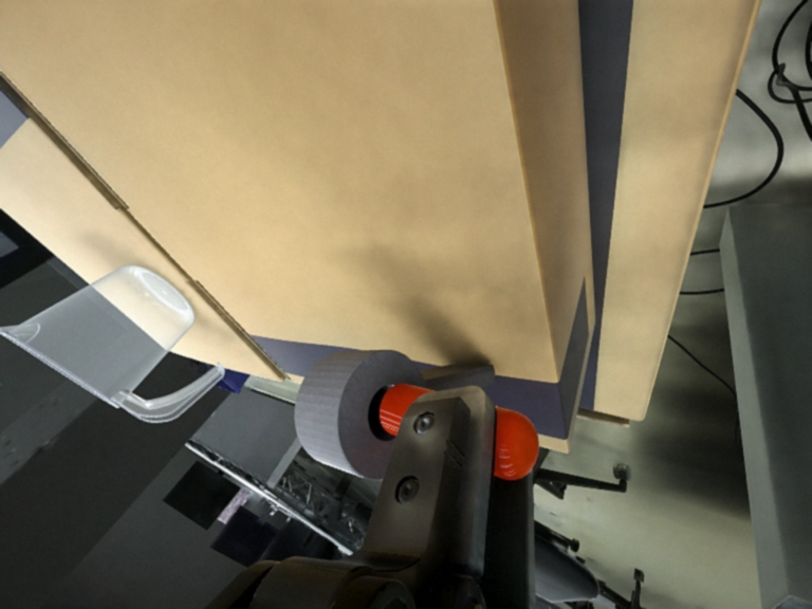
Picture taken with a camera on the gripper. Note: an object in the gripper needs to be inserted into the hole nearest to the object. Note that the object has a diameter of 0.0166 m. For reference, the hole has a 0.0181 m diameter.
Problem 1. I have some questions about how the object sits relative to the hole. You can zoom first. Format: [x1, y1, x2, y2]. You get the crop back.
[330, 300, 600, 570]
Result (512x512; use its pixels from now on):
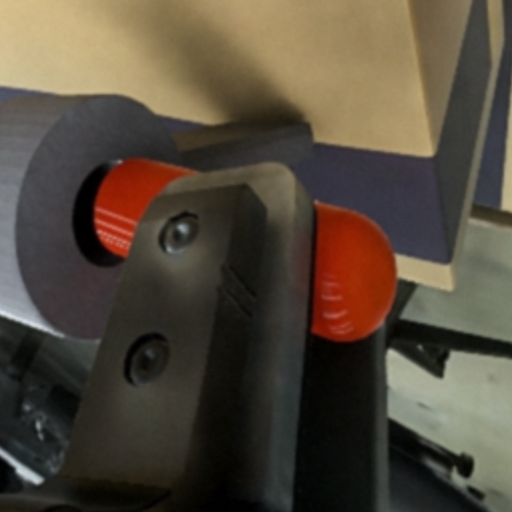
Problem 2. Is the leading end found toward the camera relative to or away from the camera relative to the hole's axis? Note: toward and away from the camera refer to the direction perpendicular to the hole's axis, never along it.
Away
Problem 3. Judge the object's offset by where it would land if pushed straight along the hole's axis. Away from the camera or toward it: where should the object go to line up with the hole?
Toward it
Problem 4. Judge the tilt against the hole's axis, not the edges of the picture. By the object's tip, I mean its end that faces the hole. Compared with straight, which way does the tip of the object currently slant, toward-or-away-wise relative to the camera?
Away from the camera
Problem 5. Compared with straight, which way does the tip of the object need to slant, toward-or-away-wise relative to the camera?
Toward the camera
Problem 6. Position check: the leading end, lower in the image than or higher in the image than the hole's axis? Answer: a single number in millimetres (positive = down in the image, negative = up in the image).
-1.8
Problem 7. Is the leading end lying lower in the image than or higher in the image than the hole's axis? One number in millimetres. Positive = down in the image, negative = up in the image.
-1.8
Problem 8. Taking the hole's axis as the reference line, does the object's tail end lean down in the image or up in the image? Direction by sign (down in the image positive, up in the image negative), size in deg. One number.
7
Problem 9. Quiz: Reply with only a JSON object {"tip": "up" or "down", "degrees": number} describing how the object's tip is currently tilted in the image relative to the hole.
{"tip": "up", "degrees": 7}
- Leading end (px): (130, 205)
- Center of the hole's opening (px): (112, 213)
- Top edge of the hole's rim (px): (119, 160)
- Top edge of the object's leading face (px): (140, 157)
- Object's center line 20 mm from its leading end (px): (213, 232)
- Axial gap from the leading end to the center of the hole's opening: 2.7 mm
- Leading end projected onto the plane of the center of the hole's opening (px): (120, 203)
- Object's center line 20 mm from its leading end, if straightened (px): (220, 217)
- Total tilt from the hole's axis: 8°
